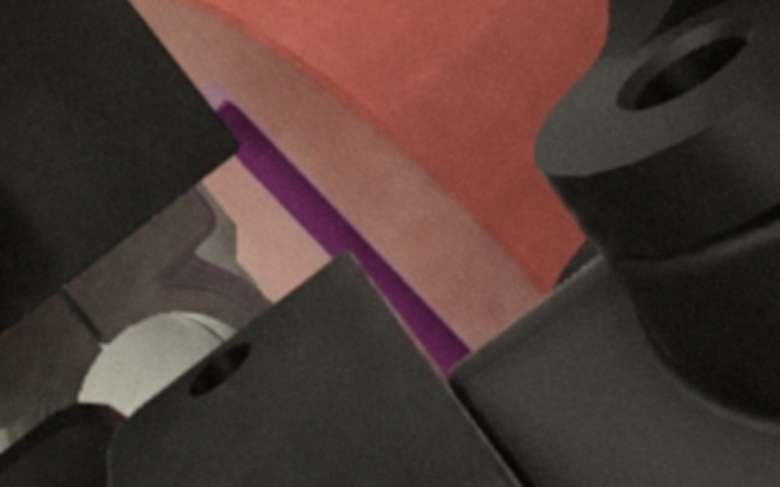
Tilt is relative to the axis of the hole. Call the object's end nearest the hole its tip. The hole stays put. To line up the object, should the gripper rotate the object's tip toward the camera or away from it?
Rotate the tip 9.9° toward the camera.

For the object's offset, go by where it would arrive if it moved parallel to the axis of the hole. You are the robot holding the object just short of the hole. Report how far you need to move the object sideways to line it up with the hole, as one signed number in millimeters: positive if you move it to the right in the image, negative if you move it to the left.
+6 mm

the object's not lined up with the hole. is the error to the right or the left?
to the left

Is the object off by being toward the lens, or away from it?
Away from the lens, 4 mm.

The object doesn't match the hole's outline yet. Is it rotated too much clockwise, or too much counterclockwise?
It's rotated too much clockwise.

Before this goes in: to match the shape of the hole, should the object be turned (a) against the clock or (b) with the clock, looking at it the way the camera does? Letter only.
a
